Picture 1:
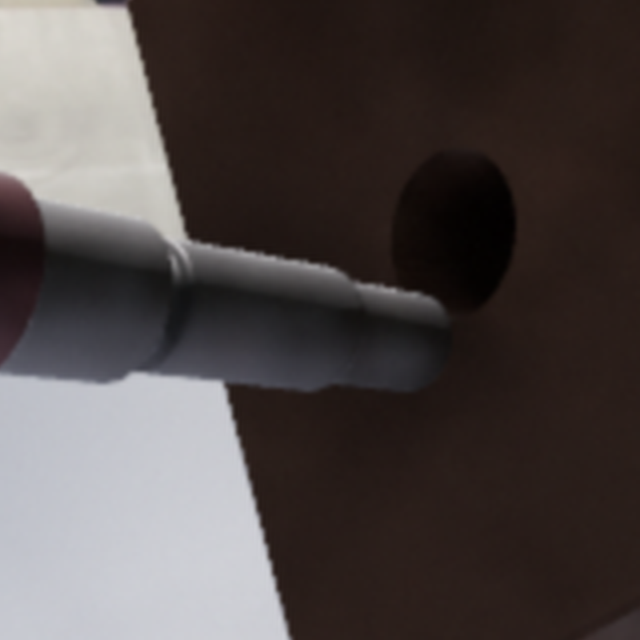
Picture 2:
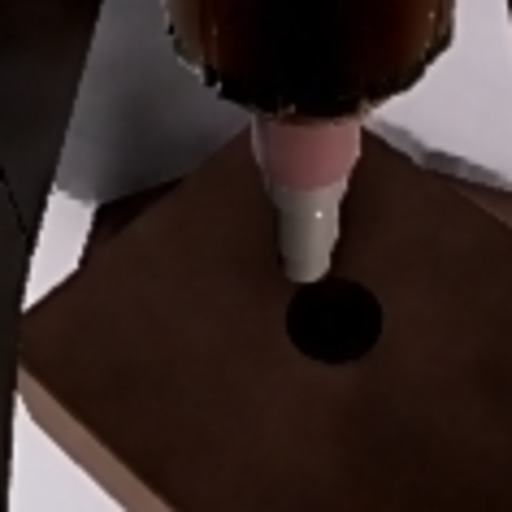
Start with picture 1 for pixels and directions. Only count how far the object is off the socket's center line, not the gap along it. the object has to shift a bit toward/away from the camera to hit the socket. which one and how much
away, 2.0 mm

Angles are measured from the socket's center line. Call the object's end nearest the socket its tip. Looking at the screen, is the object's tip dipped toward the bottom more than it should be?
Yes

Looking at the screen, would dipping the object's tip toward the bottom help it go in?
No

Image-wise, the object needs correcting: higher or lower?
Higher

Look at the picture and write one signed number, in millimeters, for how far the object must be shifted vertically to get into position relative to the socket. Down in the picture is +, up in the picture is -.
-9.4 mm
